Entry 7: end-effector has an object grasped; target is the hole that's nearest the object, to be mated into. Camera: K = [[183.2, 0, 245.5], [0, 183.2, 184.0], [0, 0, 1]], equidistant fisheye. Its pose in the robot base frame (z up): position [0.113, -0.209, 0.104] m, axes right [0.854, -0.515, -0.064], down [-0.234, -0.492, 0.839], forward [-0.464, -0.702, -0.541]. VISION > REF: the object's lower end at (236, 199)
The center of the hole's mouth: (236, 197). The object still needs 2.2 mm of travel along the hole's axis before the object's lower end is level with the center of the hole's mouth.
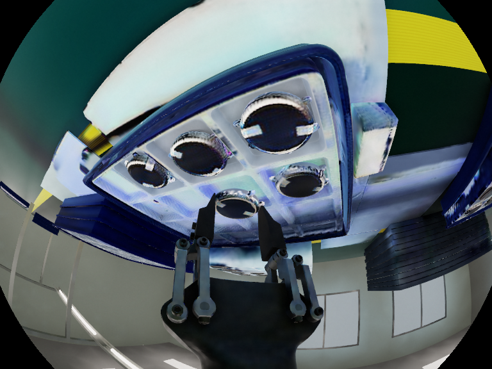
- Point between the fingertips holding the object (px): (236, 200)
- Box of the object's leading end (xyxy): [215, 186, 257, 209]
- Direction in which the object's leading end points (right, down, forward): [0.04, -0.79, 0.61]
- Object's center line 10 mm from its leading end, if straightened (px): (235, 208)
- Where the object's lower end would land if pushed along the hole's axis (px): (236, 197)

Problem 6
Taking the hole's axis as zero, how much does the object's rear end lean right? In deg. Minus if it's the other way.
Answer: 1

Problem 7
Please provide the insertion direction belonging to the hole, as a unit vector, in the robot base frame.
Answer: [0.00, 0.00, -1.00]

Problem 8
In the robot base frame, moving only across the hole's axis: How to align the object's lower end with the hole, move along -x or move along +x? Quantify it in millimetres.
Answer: -x, 0.3 mm

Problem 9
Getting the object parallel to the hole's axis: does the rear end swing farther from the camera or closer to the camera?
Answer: Farther

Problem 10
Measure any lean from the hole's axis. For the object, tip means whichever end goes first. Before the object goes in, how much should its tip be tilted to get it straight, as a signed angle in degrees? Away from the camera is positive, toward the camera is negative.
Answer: -5°

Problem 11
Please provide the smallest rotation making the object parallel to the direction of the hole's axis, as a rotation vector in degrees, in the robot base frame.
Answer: [3, -4, 0]

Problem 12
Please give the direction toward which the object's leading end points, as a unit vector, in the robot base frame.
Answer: [-0.07, -0.06, -1.00]
